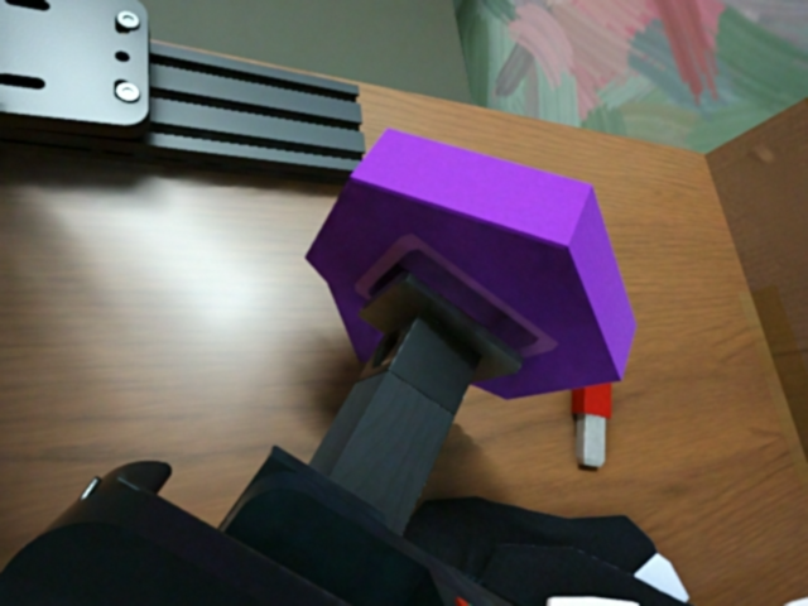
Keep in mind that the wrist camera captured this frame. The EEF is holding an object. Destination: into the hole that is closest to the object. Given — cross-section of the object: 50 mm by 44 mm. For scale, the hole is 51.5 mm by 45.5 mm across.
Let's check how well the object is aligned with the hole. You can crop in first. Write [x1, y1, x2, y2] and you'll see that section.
[300, 180, 640, 520]
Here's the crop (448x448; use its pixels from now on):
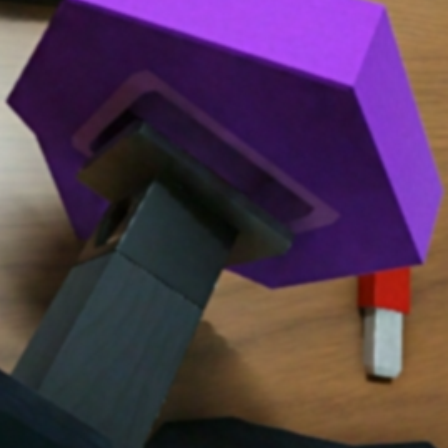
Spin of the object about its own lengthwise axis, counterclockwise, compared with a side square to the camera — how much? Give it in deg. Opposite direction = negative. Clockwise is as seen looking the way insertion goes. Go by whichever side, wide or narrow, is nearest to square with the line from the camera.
-18
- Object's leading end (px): (181, 195)
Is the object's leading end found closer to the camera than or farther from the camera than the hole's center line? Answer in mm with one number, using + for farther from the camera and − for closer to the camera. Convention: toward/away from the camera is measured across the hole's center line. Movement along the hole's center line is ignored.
5
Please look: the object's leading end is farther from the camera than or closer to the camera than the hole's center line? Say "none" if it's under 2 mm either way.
Farther
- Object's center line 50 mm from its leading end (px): (93, 365)
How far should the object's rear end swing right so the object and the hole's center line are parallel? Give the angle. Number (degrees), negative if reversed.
0
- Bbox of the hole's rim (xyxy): [84, 85, 319, 243]
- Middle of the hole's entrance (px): (191, 176)
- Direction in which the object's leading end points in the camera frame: [0.45, -0.77, 0.46]
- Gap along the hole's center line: 4 mm
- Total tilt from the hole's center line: 0 deg
